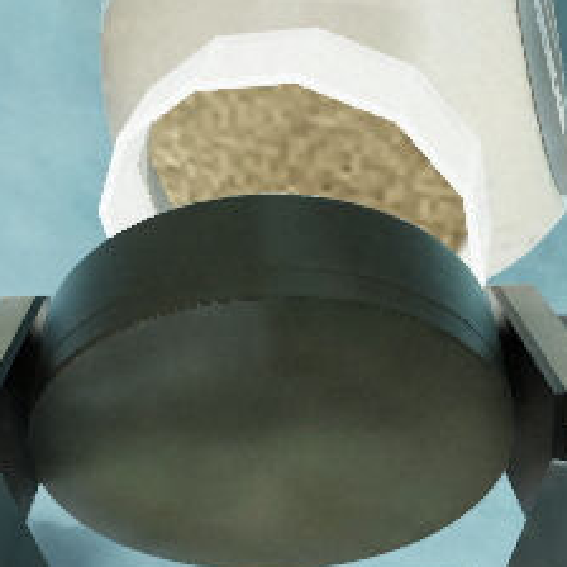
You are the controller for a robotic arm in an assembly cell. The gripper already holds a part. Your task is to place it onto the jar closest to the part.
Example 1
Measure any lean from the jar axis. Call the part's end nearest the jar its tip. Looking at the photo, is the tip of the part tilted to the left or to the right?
To the left.
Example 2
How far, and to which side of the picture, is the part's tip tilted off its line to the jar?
16° to the left
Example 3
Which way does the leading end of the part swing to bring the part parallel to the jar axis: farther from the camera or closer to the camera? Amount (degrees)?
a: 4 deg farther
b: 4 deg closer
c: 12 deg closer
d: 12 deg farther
a
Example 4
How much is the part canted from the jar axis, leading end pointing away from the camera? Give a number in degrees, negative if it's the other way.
-4
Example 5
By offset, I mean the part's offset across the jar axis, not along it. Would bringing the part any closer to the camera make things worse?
No
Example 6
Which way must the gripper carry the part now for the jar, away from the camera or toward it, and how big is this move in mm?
Toward the camera, 11 mm.
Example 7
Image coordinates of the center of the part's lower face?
(269, 354)
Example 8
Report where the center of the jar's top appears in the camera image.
(285, 246)
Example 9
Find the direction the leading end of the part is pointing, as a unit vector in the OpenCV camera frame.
[-0.01, -0.67, 0.74]
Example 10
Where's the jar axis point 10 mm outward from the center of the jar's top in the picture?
(269, 289)
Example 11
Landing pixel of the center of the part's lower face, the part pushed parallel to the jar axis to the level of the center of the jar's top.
(286, 303)
